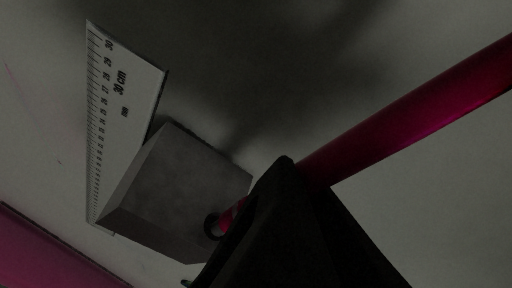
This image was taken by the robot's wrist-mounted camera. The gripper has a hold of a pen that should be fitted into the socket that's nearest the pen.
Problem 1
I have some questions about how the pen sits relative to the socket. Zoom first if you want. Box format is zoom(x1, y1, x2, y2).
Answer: zoom(150, 160, 250, 260)
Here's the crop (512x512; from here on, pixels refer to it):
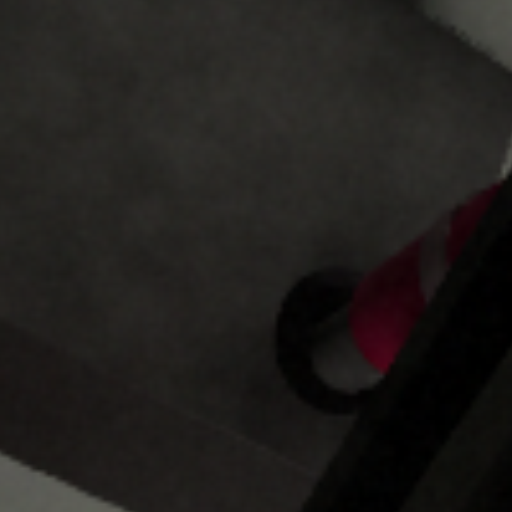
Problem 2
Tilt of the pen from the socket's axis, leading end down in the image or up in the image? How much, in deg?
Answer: Down, 6°
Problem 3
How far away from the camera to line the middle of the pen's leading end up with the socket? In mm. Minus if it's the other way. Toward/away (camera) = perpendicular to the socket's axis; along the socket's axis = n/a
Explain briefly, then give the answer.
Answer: Leading end at (346, 352), socket at (339, 339)
Gap along the axis ≈ 2.2 mm
Pushed straight in, it lands at (333, 355)
Its miss has a component of 9.2 px closer to the camera
Scale that way ≈ 9.9 px/mm
Offset = 9.2 / 9.9 = 0.9 mm
Answer: 0.9
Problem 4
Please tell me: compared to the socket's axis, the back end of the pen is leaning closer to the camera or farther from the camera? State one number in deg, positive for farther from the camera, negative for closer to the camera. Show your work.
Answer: If it were straight, the pen would be seen about 30° from end-on
It's seen about 23° from end-on
Its back end leans 30 - 23 = 7° closer to the camera, so its leading end points farther from the camera
Answer: -7
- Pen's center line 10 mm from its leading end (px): (388, 328)
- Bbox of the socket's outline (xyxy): [274, 266, 401, 414]
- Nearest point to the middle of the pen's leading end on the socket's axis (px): (351, 336)
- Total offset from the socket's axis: 1.5 mm
